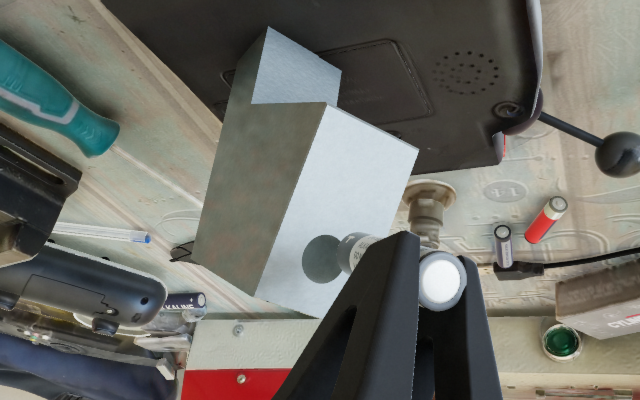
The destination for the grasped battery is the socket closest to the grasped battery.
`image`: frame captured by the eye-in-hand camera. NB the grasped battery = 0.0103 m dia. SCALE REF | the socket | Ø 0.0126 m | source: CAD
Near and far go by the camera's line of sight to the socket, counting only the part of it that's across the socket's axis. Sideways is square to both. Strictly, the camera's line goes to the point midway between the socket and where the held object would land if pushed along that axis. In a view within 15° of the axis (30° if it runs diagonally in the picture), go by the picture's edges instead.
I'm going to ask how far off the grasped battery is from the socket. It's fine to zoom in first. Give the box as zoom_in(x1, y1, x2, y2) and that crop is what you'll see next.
zoom_in(280, 150, 410, 280)
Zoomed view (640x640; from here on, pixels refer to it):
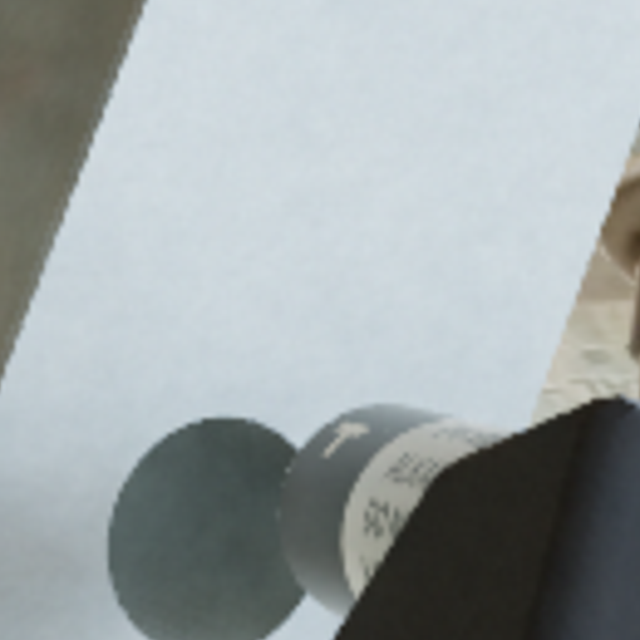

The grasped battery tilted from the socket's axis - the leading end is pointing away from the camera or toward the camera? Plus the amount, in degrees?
away, 13°

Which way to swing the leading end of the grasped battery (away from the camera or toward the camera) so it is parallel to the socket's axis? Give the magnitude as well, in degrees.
toward, 13°

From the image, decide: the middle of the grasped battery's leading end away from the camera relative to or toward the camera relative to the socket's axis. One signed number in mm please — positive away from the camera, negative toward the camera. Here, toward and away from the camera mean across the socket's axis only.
-2.3

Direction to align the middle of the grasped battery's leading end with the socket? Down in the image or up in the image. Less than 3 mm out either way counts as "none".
down

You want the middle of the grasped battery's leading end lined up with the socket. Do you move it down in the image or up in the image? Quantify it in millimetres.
down, 3.9 mm

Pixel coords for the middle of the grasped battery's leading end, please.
(370, 509)

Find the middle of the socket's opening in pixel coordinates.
(217, 537)

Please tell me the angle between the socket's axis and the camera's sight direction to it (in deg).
30°

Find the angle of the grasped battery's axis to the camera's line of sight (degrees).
20°

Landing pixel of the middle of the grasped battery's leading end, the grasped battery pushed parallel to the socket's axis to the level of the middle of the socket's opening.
(207, 452)

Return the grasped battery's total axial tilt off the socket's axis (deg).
13°
